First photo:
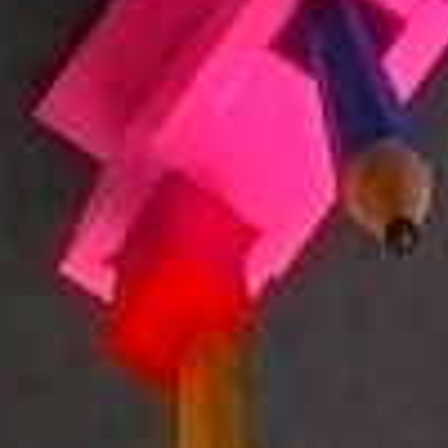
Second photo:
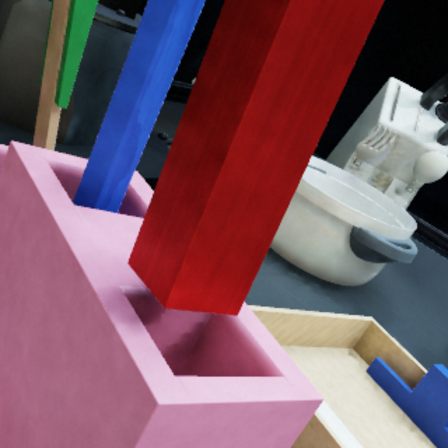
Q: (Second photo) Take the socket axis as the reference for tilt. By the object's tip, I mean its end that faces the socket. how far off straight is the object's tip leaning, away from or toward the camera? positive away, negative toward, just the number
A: -4.5°
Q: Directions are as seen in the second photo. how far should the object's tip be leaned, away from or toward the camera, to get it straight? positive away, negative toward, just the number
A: +4.5°
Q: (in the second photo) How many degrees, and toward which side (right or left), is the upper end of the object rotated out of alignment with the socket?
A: 3.9° to the left
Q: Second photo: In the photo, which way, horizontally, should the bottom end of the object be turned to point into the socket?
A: Left
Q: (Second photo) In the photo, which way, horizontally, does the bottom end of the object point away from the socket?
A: Right
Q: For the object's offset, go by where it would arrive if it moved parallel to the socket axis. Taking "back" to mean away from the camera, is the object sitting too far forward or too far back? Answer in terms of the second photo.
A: too far back
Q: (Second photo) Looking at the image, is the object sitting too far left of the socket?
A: Yes
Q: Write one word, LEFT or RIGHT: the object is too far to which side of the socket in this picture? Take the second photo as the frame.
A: LEFT
